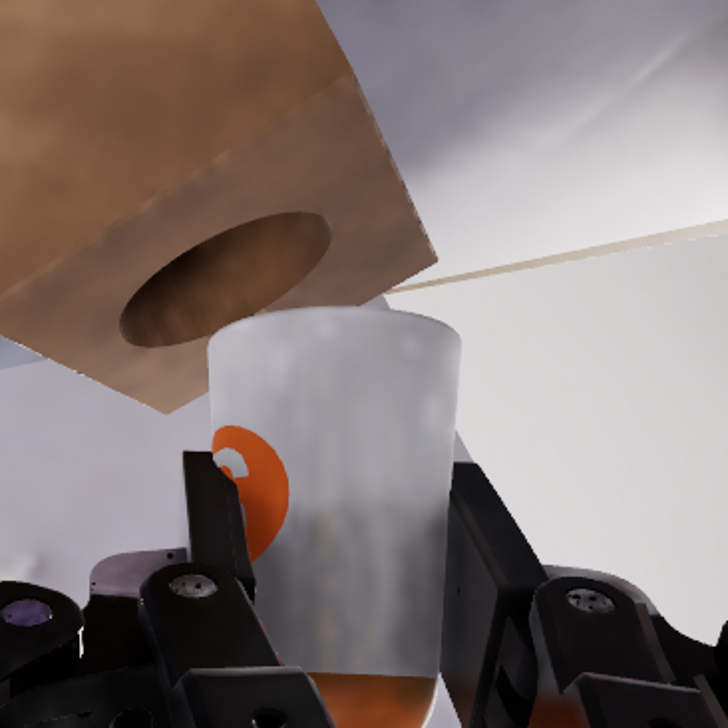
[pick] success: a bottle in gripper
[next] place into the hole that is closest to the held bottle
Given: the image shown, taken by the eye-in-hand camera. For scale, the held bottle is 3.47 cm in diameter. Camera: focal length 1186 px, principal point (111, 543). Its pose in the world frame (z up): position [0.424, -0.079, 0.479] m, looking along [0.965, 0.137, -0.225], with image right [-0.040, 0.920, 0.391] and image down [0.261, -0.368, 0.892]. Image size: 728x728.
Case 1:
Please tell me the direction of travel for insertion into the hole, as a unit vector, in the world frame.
[0.00, 0.00, -1.00]
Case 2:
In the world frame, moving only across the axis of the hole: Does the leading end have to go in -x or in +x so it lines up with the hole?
+x
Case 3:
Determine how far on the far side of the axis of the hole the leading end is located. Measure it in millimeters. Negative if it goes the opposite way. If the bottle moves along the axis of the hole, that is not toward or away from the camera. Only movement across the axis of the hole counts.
-12.5
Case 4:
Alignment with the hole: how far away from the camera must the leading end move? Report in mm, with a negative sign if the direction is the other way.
12.5
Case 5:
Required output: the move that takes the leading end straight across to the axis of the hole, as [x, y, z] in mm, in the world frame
[15.2, -5.1, 0.0]
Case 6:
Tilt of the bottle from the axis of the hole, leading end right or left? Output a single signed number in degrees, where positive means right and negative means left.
26
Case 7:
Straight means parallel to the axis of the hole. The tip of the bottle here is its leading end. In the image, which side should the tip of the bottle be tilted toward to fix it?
Left
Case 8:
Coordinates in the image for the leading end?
(332, 343)
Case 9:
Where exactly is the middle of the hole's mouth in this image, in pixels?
(225, 284)
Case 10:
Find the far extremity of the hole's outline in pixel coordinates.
(245, 318)
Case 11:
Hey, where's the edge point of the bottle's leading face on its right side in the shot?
(462, 337)
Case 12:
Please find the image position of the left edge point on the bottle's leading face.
(210, 348)
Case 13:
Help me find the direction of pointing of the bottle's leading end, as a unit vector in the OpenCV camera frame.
[0.04, -0.99, 0.12]
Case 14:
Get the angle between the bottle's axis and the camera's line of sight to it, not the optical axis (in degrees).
74°
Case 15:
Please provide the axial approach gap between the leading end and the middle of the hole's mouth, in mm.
20.3 mm
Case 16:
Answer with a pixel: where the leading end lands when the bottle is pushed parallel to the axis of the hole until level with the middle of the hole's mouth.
(271, 222)
